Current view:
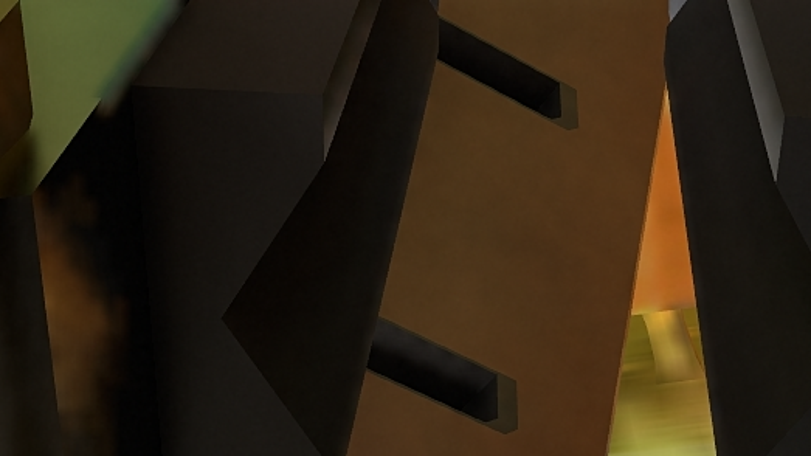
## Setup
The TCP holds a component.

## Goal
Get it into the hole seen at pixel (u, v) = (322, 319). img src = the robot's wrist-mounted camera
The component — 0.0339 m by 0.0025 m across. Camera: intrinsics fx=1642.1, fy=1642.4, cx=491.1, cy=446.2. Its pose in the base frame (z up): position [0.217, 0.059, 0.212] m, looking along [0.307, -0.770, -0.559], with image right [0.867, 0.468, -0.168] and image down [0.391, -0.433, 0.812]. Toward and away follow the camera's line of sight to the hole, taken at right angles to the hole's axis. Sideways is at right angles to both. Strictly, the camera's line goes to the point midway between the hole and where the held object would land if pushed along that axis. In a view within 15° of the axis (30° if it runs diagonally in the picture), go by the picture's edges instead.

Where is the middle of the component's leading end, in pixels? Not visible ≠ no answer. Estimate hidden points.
(552, 33)

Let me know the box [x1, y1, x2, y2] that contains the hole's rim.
[122, 219, 497, 418]

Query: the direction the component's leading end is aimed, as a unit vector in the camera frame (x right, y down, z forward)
[-0.01, 0.64, 0.76]

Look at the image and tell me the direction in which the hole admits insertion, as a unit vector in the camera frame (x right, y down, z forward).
[-0.47, 0.43, 0.77]

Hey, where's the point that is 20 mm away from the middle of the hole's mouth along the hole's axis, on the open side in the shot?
(419, 196)

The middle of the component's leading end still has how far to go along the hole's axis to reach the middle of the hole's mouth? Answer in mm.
27 mm

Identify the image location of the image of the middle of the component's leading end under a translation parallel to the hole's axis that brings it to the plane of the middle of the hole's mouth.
(411, 210)

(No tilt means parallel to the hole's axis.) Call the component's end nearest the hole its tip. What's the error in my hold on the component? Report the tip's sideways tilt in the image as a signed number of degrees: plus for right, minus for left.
28.9°

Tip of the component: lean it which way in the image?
Left

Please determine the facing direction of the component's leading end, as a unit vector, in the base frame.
[0.48, -0.87, 0.10]

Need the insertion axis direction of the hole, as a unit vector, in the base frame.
[0.00, -1.00, 0.00]

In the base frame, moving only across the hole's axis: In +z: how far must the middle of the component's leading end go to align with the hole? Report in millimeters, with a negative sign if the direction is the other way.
+17

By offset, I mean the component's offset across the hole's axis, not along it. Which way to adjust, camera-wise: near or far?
Near.

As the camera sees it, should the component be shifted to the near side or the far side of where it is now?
the near side

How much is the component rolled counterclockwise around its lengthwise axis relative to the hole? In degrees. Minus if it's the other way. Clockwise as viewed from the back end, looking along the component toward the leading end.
+5.3

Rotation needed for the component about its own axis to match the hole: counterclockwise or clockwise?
Clockwise
